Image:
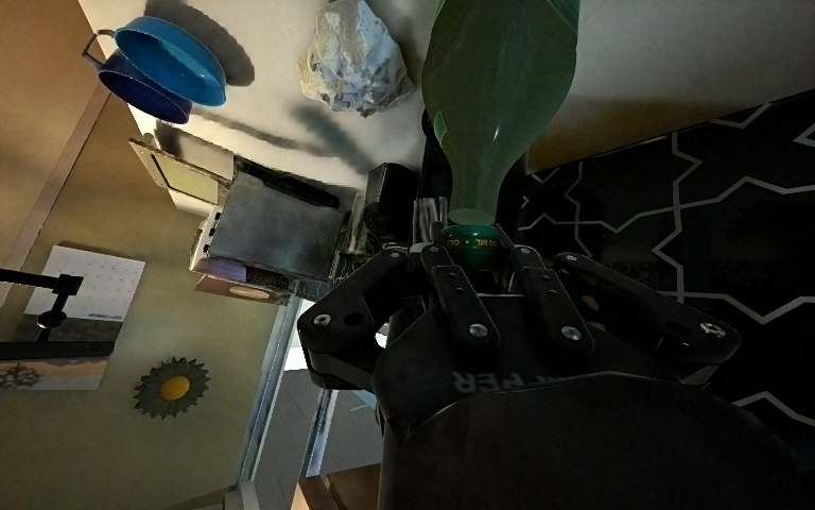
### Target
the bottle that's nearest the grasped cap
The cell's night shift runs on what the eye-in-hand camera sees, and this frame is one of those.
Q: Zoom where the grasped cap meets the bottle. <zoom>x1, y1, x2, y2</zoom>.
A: <zoom>420, 180, 530, 290</zoom>
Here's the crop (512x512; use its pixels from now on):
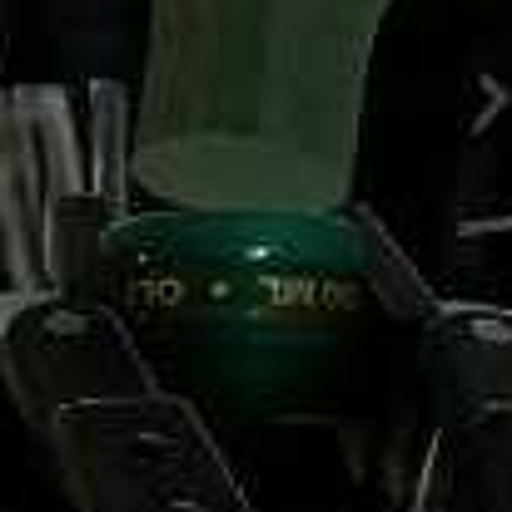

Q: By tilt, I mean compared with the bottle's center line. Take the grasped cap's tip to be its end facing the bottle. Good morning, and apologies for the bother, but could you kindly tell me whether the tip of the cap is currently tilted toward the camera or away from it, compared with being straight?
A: Toward

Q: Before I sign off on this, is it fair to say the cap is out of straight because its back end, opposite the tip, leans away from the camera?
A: Yes

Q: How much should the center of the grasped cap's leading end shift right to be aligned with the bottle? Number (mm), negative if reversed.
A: 0.3

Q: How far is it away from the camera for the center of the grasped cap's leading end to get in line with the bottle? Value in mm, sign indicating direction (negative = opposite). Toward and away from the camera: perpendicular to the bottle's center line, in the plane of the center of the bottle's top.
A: -6.9

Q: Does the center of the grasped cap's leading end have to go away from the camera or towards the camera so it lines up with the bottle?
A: Towards

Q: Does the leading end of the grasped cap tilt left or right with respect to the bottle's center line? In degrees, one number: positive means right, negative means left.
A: -8
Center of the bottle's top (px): (237, 179)
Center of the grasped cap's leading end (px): (226, 229)
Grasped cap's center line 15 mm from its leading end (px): (226, 352)
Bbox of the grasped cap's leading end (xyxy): [97, 205, 361, 249]
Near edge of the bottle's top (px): (244, 135)
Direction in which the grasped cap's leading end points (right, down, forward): [0.02, -1.00, 0.07]
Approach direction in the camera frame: [0.20, -0.96, 0.20]
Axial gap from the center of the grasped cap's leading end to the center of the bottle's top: 3.9 mm
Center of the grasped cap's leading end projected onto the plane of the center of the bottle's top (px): (231, 200)
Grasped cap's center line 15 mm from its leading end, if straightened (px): (208, 347)
